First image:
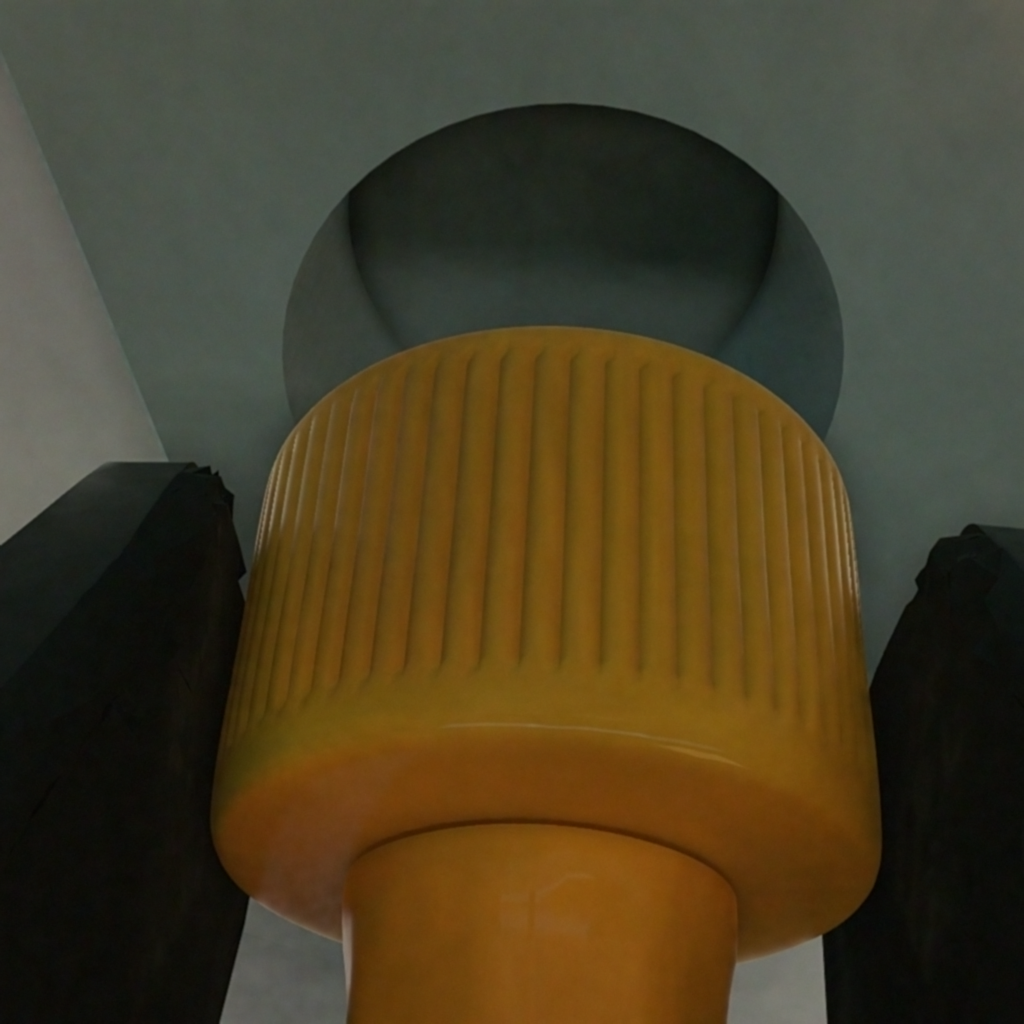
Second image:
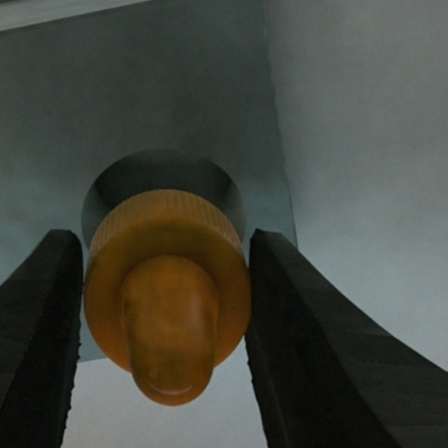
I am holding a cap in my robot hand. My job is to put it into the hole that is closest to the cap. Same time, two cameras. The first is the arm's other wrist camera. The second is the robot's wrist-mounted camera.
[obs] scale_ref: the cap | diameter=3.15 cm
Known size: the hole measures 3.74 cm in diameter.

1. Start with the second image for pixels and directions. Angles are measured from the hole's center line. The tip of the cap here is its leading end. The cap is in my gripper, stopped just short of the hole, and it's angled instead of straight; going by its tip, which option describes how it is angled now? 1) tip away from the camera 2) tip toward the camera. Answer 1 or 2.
1
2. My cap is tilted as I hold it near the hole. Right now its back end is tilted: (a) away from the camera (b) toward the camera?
b
